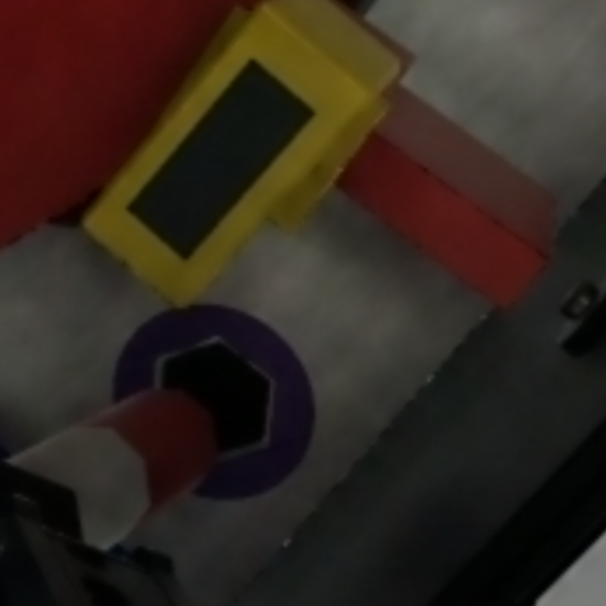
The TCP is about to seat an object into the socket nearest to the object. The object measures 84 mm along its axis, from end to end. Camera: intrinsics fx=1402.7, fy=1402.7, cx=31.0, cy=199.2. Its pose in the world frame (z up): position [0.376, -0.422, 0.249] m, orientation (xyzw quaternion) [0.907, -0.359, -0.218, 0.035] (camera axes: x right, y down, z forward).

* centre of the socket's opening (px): (211, 403)

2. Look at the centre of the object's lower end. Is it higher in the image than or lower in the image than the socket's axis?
lower

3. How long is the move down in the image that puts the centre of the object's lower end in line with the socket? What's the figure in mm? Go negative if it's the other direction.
-3.1
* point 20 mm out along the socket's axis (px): (176, 451)
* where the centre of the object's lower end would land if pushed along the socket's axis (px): (197, 419)

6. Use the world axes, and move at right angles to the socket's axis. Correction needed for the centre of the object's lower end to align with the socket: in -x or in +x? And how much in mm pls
+x, 3.7 mm

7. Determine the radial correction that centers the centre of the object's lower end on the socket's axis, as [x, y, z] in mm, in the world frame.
[3.7, 0.6, 0.0]
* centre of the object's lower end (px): (194, 424)

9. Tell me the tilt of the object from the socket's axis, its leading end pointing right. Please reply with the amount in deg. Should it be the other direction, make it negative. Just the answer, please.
10
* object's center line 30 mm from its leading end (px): (104, 477)

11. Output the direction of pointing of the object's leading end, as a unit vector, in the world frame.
[0.05, -0.18, -0.98]
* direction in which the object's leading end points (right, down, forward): [0.52, -0.11, 0.85]
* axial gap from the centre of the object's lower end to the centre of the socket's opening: 2.1 mm

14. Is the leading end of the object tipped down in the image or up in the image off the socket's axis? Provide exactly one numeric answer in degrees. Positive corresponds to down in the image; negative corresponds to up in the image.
5
